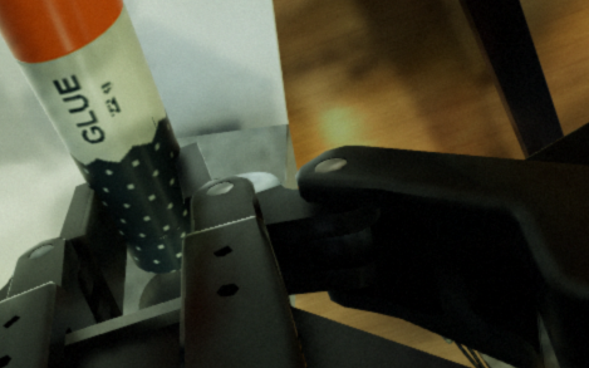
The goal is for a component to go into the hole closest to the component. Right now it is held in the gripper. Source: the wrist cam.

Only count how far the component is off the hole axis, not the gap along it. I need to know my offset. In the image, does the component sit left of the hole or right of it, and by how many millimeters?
Right of it, 4.3 mm

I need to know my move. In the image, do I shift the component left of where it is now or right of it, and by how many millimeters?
Left of it, 4.3 mm

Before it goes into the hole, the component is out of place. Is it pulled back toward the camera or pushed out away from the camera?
Pushed out

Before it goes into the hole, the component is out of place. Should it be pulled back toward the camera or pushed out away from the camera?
Pulled back
